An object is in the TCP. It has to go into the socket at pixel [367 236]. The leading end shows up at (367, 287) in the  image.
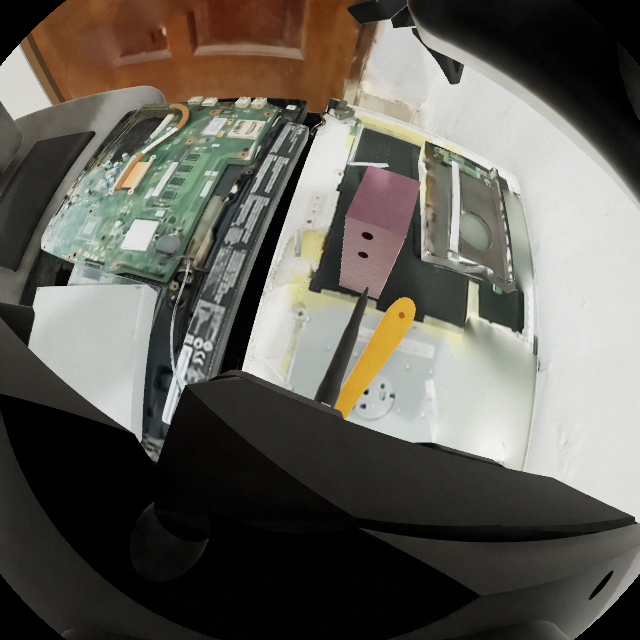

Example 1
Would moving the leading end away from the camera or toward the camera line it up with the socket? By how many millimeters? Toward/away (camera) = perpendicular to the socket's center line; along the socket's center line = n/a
Toward, 10.1 mm
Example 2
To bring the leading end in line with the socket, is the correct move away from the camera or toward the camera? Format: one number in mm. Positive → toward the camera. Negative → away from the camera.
10.1
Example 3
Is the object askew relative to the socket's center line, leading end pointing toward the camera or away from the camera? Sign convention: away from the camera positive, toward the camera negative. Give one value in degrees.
4.3
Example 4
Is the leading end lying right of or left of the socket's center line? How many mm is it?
Right, 8.3 mm
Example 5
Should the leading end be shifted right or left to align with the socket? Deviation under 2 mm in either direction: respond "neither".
Left
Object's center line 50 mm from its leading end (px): (329, 390)
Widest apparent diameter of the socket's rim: 12 px
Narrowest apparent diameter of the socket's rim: 7 px
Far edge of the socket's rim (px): (366, 239)
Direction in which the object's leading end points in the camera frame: [0.36, -0.87, 0.34]
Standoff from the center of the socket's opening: 20.2 mm
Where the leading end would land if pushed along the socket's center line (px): (379, 253)
